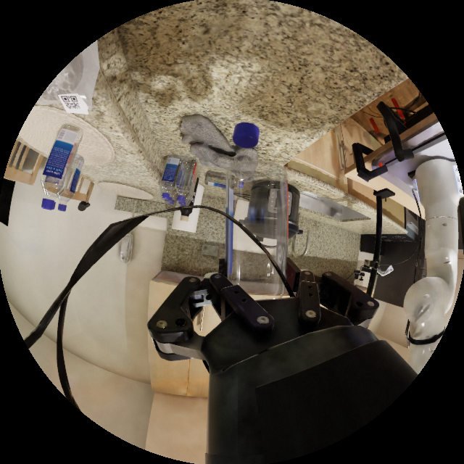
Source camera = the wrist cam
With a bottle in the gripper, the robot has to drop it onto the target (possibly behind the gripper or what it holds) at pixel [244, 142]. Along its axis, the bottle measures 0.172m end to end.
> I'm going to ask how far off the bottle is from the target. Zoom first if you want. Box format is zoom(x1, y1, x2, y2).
zoom(180, 120, 320, 260)
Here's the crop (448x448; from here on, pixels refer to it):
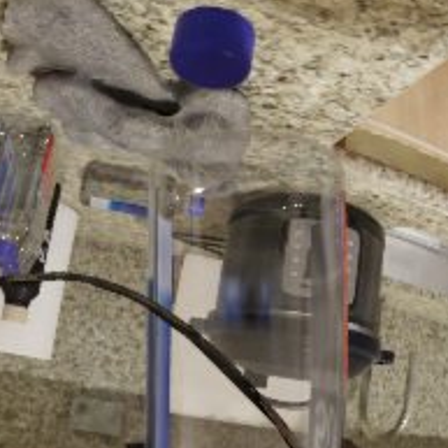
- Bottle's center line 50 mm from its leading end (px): (245, 303)
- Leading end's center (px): (244, 156)
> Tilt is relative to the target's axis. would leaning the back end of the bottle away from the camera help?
no
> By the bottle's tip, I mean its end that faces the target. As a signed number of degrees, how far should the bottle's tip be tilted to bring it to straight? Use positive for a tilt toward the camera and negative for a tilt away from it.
-4°
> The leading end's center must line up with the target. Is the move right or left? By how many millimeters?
Left, 17 mm
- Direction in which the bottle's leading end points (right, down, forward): [0.01, -1.00, -0.02]
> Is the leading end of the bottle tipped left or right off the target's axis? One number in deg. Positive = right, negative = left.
-9
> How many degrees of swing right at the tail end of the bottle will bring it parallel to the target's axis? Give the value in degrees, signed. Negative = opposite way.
-9
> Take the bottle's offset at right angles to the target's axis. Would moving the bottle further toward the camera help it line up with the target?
No
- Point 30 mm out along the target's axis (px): (196, 141)
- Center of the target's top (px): (208, 72)
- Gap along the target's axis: 34 mm
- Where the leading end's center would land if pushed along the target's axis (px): (254, 75)
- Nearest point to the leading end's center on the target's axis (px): (194, 151)
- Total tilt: 10°
